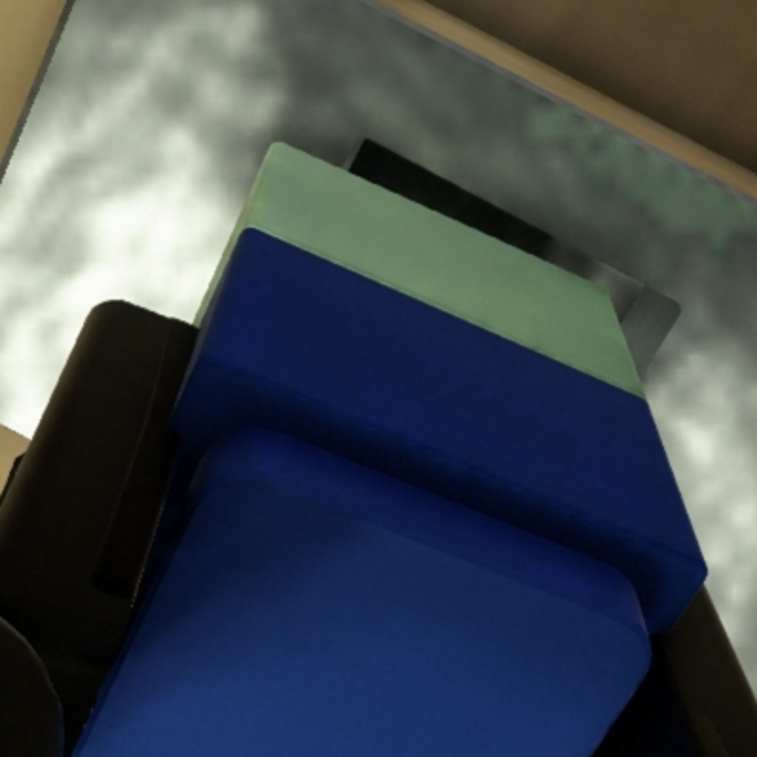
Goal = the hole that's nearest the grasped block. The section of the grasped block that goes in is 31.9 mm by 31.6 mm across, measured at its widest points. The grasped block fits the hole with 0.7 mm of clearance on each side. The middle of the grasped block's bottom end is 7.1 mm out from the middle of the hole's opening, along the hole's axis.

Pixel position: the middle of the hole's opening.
(437, 373)
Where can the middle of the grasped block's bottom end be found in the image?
(367, 369)
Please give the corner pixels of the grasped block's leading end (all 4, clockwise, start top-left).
(273, 137), (612, 286), (449, 569), (137, 446)
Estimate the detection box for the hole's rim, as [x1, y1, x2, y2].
[207, 133, 686, 591]
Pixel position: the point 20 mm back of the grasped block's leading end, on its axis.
(363, 489)
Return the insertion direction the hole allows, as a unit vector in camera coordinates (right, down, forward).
[0.12, -0.29, 0.95]
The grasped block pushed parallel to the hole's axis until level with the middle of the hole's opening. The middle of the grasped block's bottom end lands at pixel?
(376, 344)
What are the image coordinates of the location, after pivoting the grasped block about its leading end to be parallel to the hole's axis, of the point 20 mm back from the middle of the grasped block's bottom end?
(335, 458)
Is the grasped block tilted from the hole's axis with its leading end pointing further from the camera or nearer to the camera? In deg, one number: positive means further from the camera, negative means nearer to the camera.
-6
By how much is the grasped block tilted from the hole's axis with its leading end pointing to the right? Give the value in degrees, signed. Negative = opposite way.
-7
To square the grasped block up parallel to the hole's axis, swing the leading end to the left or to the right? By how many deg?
7° right
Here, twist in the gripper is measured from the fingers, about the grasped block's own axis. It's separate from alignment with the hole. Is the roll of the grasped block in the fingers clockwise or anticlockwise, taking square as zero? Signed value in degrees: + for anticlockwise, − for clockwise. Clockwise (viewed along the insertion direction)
-1
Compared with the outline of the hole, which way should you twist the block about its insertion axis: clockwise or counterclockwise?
Twist it clockwise.
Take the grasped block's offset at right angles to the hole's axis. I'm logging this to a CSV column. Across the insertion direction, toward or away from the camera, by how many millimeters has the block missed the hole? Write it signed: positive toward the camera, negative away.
1
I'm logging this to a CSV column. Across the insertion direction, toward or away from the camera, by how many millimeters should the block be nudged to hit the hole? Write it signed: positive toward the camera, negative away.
-1
